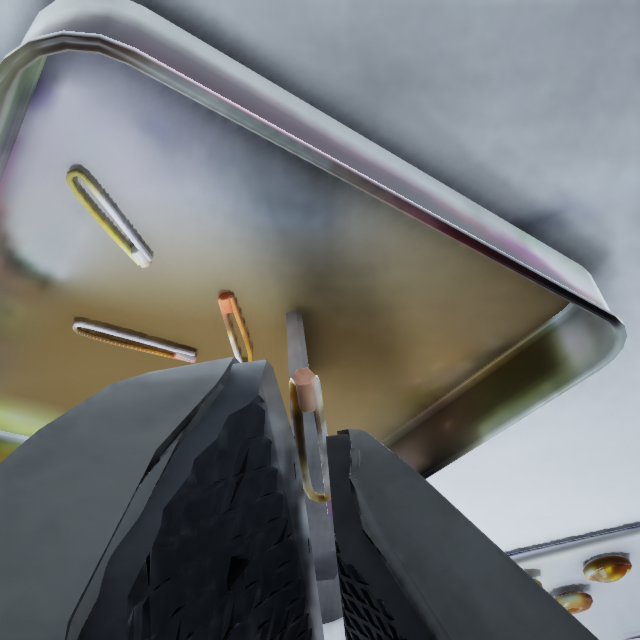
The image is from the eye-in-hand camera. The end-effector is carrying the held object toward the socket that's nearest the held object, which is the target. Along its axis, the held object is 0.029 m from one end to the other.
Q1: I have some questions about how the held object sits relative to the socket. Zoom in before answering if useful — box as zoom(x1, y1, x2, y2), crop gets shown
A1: zoom(230, 350, 510, 630)
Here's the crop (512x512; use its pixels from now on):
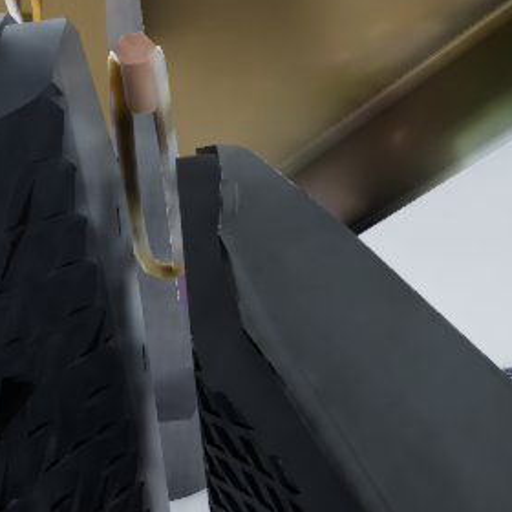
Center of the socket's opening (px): [157, 396]
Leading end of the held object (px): [167, 275]
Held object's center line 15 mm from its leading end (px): [154, 175]
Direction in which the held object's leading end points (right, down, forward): [0.06, 0.65, 0.76]
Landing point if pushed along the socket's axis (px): [175, 342]
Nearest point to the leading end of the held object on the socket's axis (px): [146, 333]

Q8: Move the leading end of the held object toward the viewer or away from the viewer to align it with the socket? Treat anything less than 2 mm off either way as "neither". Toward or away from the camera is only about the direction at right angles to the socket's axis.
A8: Toward

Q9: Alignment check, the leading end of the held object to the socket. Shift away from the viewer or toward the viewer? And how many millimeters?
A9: 4.1 mm toward
